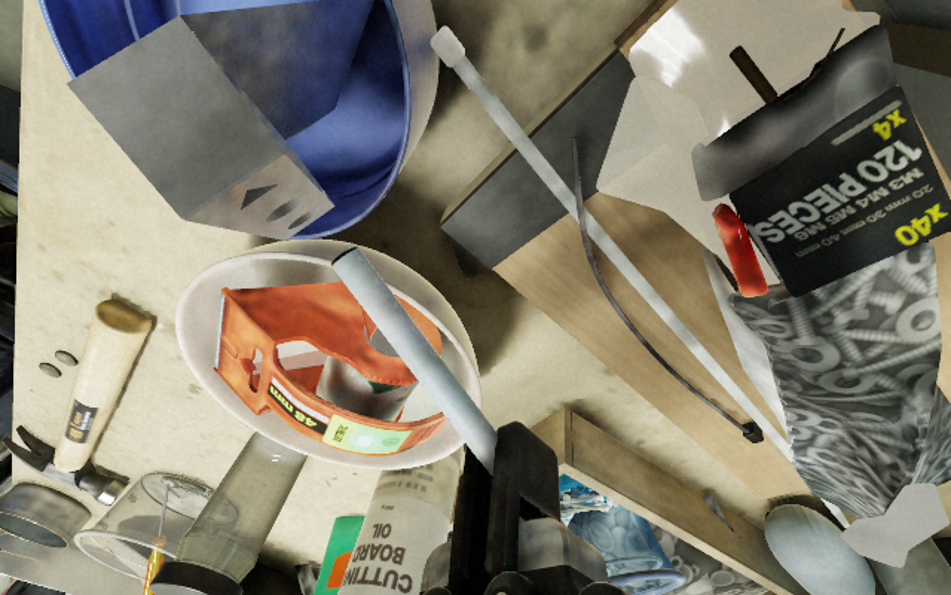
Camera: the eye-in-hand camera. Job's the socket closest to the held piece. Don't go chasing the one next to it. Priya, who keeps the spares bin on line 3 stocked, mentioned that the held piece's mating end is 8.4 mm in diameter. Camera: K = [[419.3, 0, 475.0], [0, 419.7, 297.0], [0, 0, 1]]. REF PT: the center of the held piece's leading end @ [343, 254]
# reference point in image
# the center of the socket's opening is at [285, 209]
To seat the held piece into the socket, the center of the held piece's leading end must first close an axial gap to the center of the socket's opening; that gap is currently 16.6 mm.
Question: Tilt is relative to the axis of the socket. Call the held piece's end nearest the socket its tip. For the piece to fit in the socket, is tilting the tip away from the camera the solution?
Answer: No
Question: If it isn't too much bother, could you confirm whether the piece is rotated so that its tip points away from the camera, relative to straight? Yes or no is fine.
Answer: Yes
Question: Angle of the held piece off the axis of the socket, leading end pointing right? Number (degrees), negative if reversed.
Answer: 1
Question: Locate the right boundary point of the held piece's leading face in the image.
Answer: [357, 245]
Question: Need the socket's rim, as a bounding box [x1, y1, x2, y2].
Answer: [265, 196, 303, 222]
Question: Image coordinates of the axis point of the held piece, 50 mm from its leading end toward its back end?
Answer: [456, 404]
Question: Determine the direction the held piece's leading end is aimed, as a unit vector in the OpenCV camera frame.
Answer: [-0.58, -0.81, -0.11]
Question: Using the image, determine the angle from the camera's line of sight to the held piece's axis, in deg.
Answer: 81°
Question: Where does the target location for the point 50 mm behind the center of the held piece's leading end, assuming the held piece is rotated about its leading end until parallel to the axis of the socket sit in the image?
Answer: [456, 398]
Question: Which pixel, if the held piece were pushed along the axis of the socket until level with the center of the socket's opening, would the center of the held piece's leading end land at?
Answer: [301, 200]
